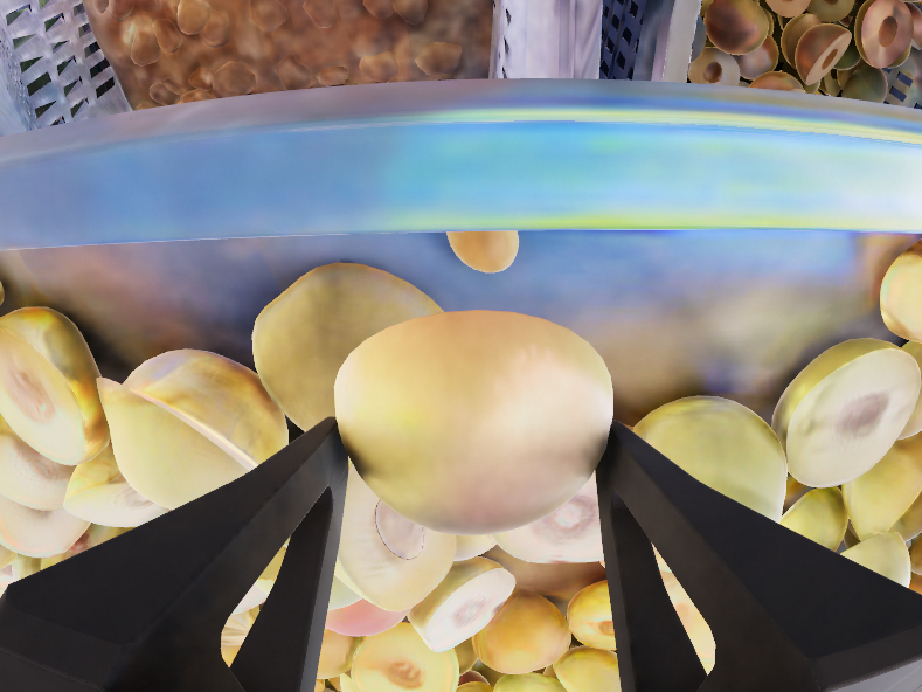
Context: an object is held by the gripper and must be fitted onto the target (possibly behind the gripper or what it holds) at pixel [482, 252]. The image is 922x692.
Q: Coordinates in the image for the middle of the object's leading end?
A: (475, 404)

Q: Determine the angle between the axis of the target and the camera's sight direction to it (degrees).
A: 36

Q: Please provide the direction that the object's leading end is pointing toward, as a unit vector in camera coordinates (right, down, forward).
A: [0.02, -0.68, 0.73]

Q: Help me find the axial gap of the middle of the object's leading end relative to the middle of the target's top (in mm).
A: 46.4

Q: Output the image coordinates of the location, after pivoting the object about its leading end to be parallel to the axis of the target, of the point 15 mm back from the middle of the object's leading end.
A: (475, 467)

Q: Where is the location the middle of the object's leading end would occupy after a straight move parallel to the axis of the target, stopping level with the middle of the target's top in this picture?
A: (475, 264)

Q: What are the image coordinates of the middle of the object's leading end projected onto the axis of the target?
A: (485, 392)

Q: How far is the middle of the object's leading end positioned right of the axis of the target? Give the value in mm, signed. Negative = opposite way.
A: -2.0

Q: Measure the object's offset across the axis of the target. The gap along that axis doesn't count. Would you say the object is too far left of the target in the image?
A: Yes

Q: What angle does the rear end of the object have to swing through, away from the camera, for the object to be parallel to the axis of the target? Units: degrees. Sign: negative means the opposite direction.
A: -5

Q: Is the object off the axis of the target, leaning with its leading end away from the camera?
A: no

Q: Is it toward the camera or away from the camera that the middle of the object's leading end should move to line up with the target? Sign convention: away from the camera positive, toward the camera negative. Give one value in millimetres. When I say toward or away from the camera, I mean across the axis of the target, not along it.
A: -3.9

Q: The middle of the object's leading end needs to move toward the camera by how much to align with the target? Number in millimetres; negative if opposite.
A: 3.9
